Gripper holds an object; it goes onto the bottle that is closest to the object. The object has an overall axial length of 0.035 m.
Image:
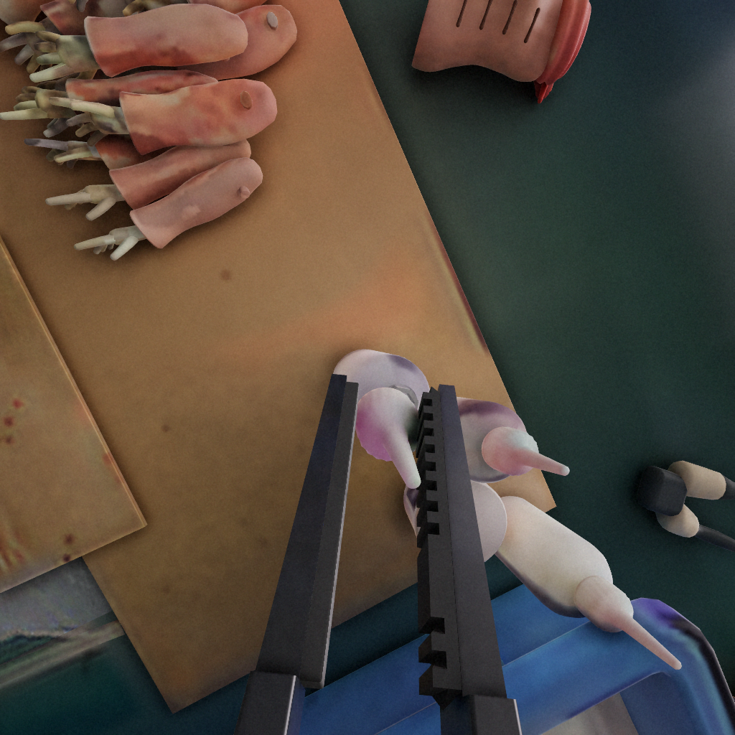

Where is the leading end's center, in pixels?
(383, 416)
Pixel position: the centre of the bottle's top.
(400, 405)
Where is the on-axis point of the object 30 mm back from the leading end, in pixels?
(405, 469)
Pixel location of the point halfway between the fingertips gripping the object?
(390, 400)
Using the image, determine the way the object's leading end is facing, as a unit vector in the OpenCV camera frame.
[-0.10, -0.21, 0.97]
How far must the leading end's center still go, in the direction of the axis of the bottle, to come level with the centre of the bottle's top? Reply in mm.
Unclear when looking along the axis: roughly 16 to 30 mm. A side view would help.
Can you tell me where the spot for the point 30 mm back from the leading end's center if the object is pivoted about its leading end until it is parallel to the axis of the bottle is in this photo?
(406, 445)
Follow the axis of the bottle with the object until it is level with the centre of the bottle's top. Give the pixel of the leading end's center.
(372, 400)
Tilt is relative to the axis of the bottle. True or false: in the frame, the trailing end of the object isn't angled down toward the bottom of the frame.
False
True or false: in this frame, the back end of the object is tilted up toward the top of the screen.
False
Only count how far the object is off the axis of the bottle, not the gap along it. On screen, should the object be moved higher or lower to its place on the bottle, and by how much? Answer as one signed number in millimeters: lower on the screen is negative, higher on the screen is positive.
-1.8 mm
